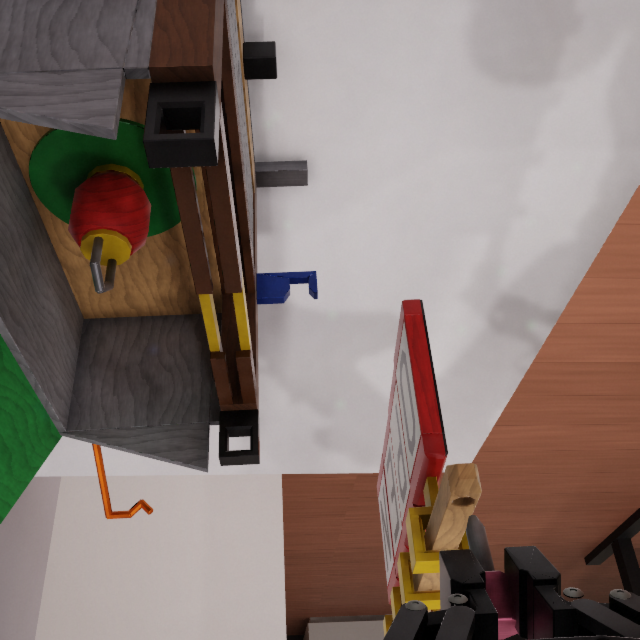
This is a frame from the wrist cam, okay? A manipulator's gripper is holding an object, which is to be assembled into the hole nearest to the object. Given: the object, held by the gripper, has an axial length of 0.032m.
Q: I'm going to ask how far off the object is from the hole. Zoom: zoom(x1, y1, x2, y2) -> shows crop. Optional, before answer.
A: zoom(370, 420, 590, 640)
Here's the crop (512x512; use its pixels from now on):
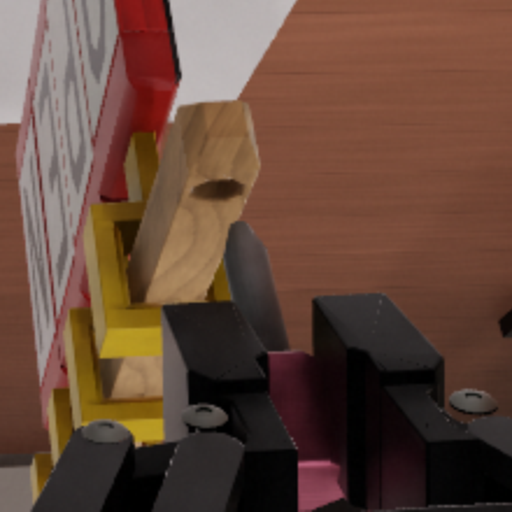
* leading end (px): [238, 223]
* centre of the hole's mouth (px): [217, 190]
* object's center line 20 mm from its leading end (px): [273, 383]
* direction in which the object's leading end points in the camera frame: [-0.06, -0.71, 0.70]
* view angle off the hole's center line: 69°
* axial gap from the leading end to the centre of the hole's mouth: 7 mm
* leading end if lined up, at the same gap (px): [226, 241]
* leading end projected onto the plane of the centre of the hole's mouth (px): [228, 171]

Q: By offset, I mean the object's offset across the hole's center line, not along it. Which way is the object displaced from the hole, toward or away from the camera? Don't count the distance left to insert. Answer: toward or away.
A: toward

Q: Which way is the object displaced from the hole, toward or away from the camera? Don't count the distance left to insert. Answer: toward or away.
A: toward

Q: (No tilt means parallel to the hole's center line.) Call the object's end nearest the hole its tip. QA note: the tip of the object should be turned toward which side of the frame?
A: Right

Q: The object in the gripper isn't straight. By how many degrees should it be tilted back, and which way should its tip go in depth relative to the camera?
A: 9°, tip toward the camera

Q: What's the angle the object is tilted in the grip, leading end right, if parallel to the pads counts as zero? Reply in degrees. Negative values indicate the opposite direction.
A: 0
